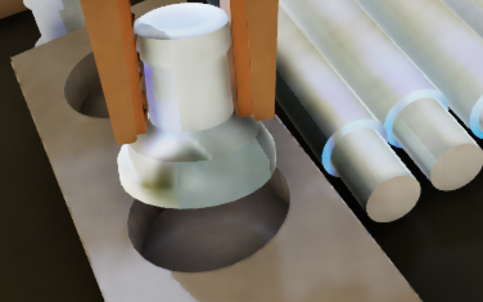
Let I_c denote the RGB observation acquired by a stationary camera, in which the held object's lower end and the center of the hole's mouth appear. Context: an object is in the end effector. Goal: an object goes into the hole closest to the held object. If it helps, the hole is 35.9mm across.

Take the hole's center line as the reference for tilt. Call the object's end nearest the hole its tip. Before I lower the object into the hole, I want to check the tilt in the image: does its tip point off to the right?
No
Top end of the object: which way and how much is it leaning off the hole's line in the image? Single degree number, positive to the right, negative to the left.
10°
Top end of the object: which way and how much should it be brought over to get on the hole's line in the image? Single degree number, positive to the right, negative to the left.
-10°
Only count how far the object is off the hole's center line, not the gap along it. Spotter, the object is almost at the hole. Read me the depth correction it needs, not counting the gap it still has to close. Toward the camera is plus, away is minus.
+4.8 mm
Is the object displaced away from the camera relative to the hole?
Yes
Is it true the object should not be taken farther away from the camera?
Yes
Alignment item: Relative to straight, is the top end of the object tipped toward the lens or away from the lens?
The top end is tipped 12° away from the lens.
